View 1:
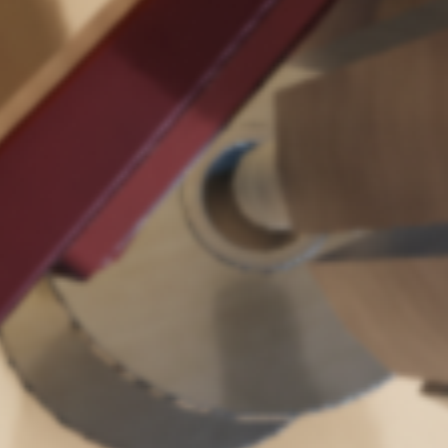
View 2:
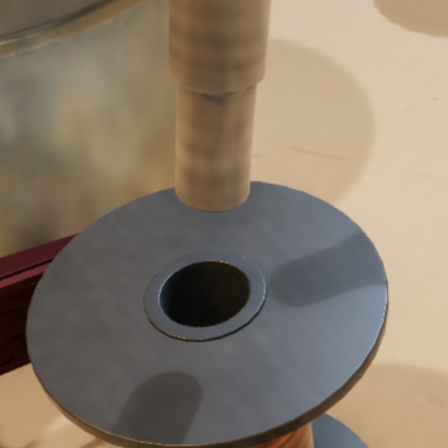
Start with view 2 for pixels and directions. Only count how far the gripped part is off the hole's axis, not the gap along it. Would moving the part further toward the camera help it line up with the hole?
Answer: No

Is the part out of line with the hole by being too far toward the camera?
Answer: Yes

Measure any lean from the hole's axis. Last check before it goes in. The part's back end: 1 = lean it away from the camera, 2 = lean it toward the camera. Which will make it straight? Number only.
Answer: 2

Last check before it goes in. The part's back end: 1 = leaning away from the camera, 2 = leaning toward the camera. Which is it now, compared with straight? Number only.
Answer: 1

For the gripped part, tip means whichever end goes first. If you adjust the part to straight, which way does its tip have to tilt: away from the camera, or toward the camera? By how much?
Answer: Away from the camera, 3 degrees

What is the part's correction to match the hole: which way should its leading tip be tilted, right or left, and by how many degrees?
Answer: Right, 11 degrees

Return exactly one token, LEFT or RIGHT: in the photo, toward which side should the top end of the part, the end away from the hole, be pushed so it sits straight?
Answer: LEFT

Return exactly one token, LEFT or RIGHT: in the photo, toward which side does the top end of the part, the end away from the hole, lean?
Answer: RIGHT

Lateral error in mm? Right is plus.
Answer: 3.7 mm
